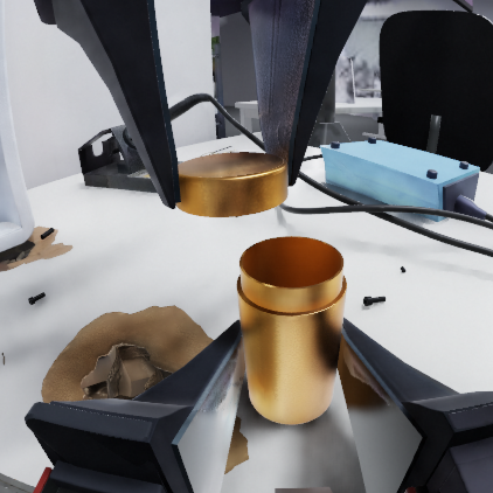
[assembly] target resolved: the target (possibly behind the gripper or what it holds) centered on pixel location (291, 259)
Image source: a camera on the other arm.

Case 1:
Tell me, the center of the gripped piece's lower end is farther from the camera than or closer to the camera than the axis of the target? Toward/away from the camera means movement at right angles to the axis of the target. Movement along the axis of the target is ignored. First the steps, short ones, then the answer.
Bottom at (231, 196), target at (291, 259)
Gap along the axis ≈ 16.4 mm
Pushed straight on, it lands at (235, 245)
Its miss has a component of 16.3 px farther from the camera
Scale that way ≈ 1.59 px/mm
Offset = 16.3 / 1.59 = 10.3 mm
Answer: farther
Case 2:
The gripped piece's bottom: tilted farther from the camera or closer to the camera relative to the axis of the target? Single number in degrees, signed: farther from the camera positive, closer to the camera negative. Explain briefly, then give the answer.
Bottom at (231, 196)
10 mm back along its center line: (229, 163)
If it were straight, that would be at (229, 163)
The difference has a component of 0.1 px farther from the camera
At about 0.87 px/mm, that's 0.1 / 0.87 = 0.1 mm
Its rear end leans asin(0.1 / 10) = 1° that way, so its bottom points closer to the camera
Answer: -1
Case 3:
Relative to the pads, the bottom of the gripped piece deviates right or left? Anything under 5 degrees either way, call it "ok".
ok
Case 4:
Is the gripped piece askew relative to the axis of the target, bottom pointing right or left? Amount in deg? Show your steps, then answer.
Bottom at (231, 196)
10 mm back along its center line: (229, 163)
If it were straight, that would be at (229, 163)
The difference has a component of 0.0 px right
At about 3.48 px/mm, that's 0.0 / 3.48 = 0.0 mm
Its rear end leans asin(0.0 / 10) = 0° that way
Answer: 0 degrees
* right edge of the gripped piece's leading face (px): (287, 194)
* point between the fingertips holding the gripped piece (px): (232, 199)
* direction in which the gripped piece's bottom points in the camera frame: [0.02, 0.89, 0.46]
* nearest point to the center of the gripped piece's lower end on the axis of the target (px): (291, 206)
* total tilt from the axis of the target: 1 degree
